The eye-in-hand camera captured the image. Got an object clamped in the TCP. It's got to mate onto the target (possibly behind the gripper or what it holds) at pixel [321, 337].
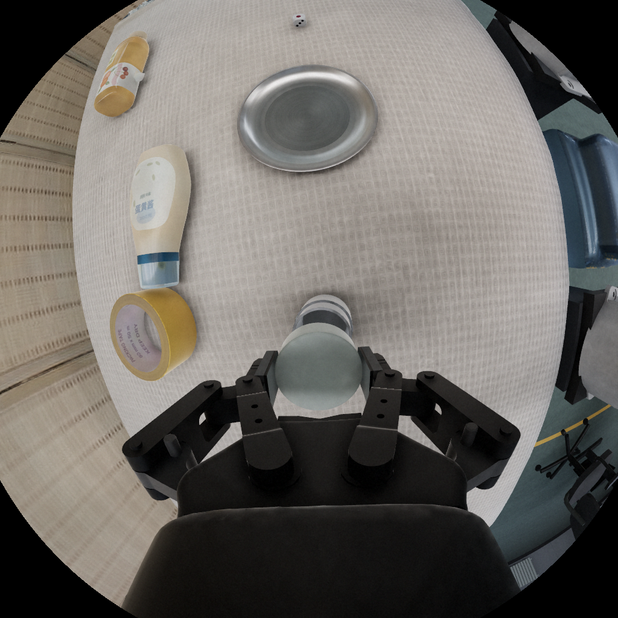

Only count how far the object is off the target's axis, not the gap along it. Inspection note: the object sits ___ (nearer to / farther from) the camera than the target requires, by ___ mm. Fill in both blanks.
Farther from, 8 mm
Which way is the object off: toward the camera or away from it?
Away from the camera, 8 mm.
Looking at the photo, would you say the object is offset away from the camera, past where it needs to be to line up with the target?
Yes
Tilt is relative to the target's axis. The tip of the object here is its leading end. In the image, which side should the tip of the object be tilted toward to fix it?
Right
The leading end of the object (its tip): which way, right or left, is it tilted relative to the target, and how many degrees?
Left, 5°
